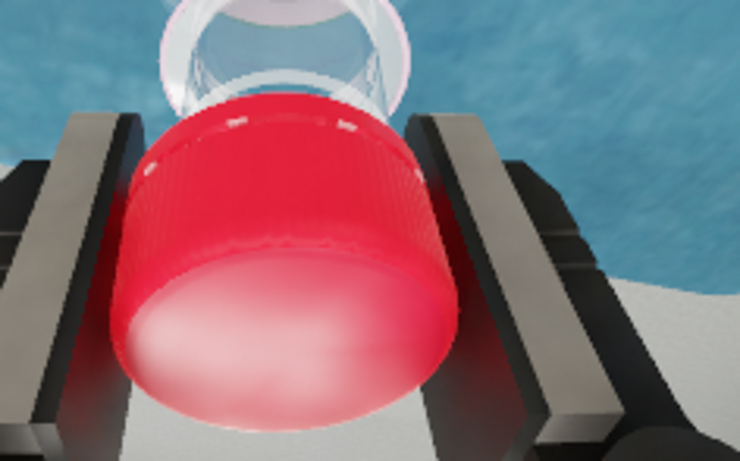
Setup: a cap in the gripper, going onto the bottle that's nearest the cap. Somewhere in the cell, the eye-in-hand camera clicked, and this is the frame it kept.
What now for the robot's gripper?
Swing the cap's back end 3° left and 3° away from the camera, pivoting on its leading end. Then slide it straight on.
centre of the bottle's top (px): (284, 160)
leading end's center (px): (277, 213)
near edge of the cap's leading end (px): (277, 91)
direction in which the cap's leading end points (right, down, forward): [-0.05, -0.65, 0.76]
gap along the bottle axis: 8.3 mm
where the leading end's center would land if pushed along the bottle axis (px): (278, 159)
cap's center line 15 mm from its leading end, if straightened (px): (275, 341)
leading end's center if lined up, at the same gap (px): (284, 214)
